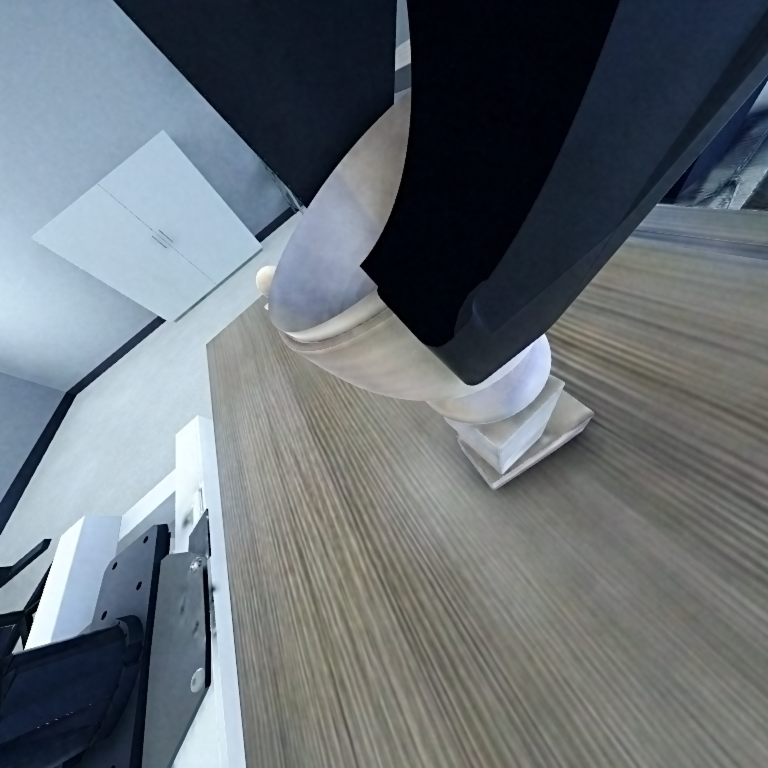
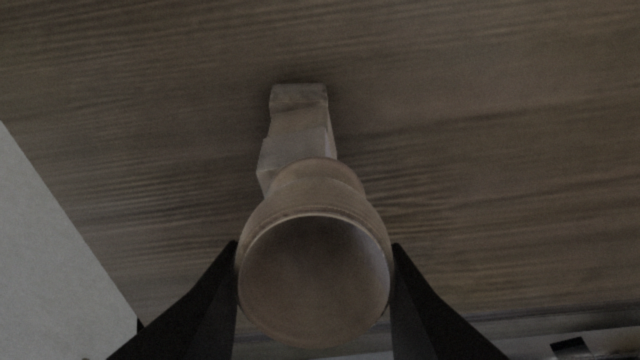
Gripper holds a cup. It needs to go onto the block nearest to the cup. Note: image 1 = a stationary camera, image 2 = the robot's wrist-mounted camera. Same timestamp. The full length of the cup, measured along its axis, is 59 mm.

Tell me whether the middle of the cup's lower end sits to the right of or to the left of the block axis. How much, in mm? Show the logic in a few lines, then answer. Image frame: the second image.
Leading end at x=314, y=203, block at x=298, y=195
Gap along the axis ≈ 6.4 mm
Pushed straight on, it lands at x=315, y=194
Its miss has a component of 17.1 px right
Scale that way ≈ 2.41 px/mm
Offset = 17.1 / 2.41 = 7.1 mm
Answer: Right, 7.1 mm

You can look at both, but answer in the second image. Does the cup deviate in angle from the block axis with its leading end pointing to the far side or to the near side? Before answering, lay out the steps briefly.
Leading end at x=314, y=203
50 mm back along its center line: x=313, y=270
If it were straight, that would be at x=311, y=302
The difference has a component of 27.7 px to the near side
At about 2.29 px/mm, that's 27.7 / 2.29 = 12.1 mm
Its tail end leans asin(12.1 / 50) = 14° that way, so its leading end points to the far side
Answer: Far side

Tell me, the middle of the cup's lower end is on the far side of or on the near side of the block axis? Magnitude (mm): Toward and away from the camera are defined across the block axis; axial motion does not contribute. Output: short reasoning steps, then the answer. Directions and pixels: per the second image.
The second image: leading end at x=314, y=203, block at x=298, y=195
The first image: leading end at x=475, y=365, block at x=491, y=387
Let g be the gap along the axis, d the offset away from the second image's camera, and s the offset to the right in the second image
s ≈ 7.1 mm
In the second image it looks 2.8 mm out along the axis: 0.59 g + 0.81 d - 0.03 s = 2.8
In the first image it looks -4.7 mm across the axis (right is positive): 0.84 d - 0.54 s = -4.7
Solving: g = 6.5 mm, d = -1.0 mm
Answer: Near side, 1.0 mm
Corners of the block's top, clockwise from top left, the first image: x=430, y=393, x=485, y=340, x=567, y=381, x=499, y=450
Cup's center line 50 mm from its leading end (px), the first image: x=390, y=248
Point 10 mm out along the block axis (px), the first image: x=490, y=372
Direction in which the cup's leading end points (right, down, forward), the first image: [0.59, 0.34, 0.73]
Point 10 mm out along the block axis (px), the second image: x=296, y=210
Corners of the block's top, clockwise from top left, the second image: x=254, y=171, x=325, y=159, x=339, y=217, x=273, y=227
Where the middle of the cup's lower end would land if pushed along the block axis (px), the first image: x=476, y=375

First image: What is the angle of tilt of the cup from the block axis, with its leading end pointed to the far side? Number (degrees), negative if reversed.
7

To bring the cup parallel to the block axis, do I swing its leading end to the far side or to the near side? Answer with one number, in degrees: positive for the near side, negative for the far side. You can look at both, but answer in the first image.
7
